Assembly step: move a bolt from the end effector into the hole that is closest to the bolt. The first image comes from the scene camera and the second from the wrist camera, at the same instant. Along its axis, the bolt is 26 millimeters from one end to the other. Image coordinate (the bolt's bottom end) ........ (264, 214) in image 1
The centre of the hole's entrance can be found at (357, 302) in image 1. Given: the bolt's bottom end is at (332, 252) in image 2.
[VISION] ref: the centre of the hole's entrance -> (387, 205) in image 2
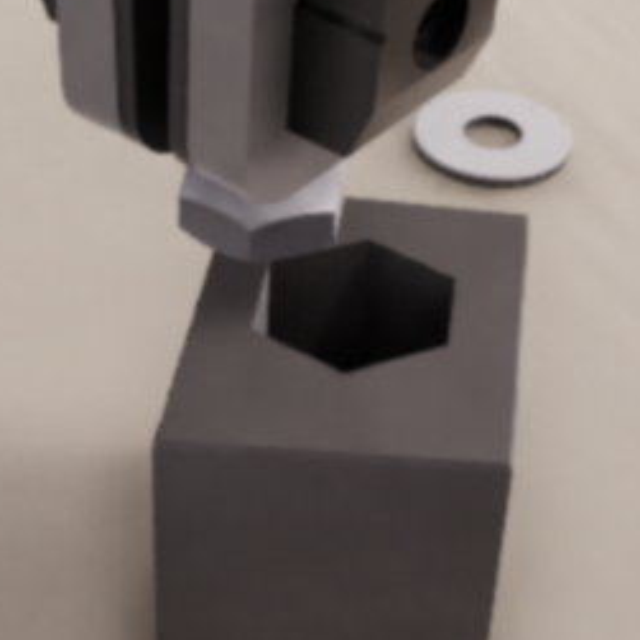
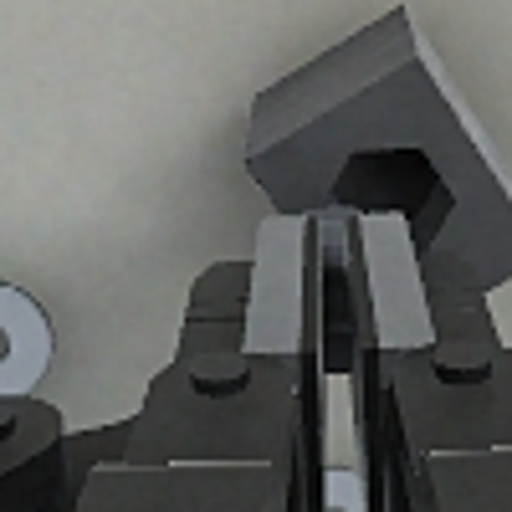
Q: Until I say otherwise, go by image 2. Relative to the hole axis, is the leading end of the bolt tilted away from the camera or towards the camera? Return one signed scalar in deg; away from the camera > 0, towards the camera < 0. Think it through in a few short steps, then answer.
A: If it were straight, the bolt would be seen about 22° from end-on
It's seen about 23° from end-on
Its tail end leans 23 - 22 = 1° away from the camera, so its leading end points towards the camera
Final answer: -1
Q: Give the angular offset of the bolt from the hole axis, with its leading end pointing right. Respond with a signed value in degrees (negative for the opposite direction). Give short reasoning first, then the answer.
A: Leading end at (332, 252)
20 mm back along its center line: (336, 324)
If it were straight, that would be at (334, 321)
The difference has a component of 1.6 px right
At about 9.19 px/mm, that's 1.6 / 9.19 = 0.2 mm
Its tail end leans asin(0.2 / 20) = 1° that way, so its leading end points left
Final answer: -1
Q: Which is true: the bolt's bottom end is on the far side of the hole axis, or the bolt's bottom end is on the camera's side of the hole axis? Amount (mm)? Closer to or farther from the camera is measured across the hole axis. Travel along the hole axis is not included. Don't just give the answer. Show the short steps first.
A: Image 2: leading end at (332, 252), hole at (387, 205)
Image 1: leading end at (264, 214), hole at (357, 302)
Let g be the gap along the axis, d the offset away from image 2's camera, and s the offset to the right in image 2
s ≈ -7.3 mm
In image 2 it looks 4.7 mm out along the axis: 0.35 g + 0.94 d + 0.06 s = 4.7
In image 1 it looks 6.8 mm out along the axis: 0.76 g - 0.55 d - 0.35 s = 6.8
Solving: g = 7.5 mm, d = 2.7 mm
Final answer: 2.7 mm to the far side
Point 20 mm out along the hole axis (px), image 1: (370, 103)
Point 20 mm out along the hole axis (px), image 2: (396, 266)
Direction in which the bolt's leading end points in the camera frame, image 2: [-0.06, -0.26, 0.96]
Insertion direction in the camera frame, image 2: [-0.05, -0.24, 0.97]
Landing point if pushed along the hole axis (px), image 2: (332, 229)
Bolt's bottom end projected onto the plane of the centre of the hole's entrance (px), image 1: (262, 285)
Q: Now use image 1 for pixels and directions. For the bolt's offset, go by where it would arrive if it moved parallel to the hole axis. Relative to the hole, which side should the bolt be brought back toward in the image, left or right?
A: Right
